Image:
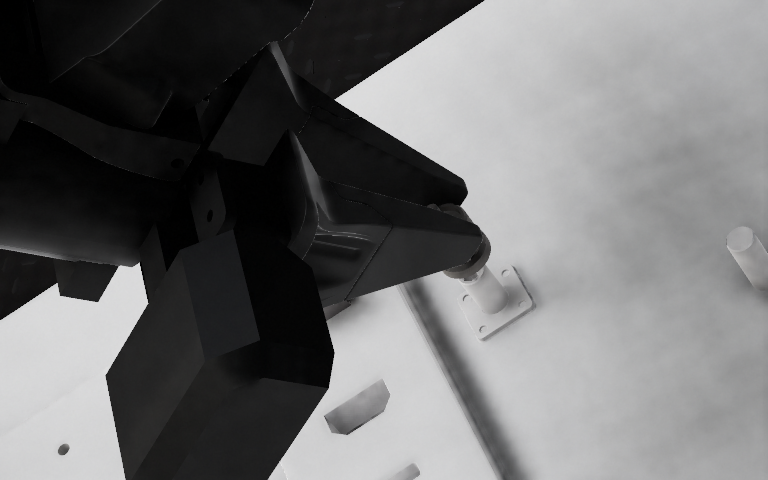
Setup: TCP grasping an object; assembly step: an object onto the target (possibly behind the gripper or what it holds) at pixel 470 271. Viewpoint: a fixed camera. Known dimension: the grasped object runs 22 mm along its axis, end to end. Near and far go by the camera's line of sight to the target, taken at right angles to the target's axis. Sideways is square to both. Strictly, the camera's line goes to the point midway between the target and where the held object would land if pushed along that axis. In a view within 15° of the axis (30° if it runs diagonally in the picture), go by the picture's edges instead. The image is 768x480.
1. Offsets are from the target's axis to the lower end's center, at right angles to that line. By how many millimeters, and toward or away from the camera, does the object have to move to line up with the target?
2.3 mm away from the camera.

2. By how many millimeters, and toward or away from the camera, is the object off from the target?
2.3 mm toward the camera.

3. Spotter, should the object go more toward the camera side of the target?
No

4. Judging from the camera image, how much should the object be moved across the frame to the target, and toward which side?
1.5 mm toward the left
